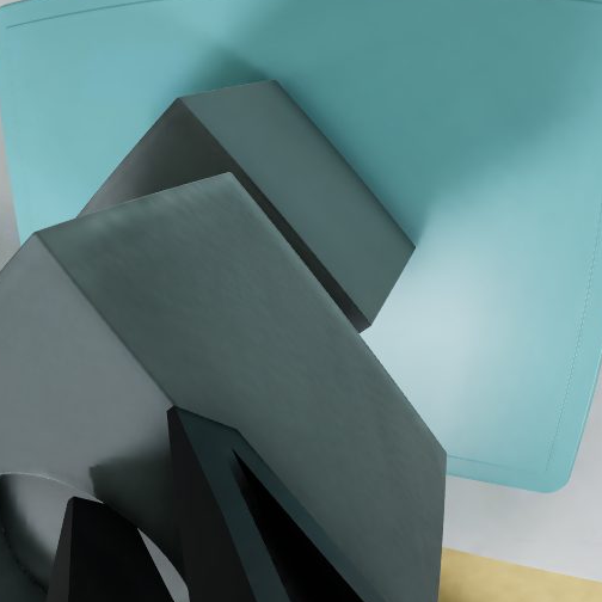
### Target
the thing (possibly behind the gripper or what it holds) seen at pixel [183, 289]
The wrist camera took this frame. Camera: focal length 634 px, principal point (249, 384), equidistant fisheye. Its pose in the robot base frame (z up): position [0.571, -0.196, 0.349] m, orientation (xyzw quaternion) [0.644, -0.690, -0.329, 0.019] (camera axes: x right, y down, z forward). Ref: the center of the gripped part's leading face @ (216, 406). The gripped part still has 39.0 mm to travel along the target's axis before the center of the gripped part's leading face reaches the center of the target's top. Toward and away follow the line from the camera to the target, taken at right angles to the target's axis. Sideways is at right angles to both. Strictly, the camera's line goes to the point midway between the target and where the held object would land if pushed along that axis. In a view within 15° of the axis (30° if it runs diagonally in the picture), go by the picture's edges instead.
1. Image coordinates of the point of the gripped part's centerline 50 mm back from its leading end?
(137, 506)

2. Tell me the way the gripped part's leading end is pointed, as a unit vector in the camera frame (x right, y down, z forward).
[0.29, -0.39, 0.87]

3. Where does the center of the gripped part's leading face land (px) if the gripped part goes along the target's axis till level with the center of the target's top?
(269, 345)

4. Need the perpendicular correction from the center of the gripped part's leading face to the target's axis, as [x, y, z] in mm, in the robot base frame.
[19.8, 27.6, 0.0]

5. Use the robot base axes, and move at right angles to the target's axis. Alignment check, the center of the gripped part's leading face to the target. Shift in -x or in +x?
+x

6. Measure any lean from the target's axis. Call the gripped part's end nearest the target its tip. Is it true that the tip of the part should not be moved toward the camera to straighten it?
No

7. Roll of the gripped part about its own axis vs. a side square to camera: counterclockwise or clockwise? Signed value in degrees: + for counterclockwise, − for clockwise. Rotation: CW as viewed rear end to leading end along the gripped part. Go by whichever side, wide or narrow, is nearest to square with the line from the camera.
-14

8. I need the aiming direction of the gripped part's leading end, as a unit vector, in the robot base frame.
[-0.10, 0.13, -0.99]

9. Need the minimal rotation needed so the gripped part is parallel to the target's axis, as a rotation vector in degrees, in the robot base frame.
[-8, -6, 0]

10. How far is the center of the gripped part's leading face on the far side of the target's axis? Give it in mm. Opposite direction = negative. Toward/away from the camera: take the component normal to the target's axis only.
-10.3

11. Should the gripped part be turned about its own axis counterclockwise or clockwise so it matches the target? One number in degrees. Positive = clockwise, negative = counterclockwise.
-1

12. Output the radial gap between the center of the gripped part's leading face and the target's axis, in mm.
33.9 mm
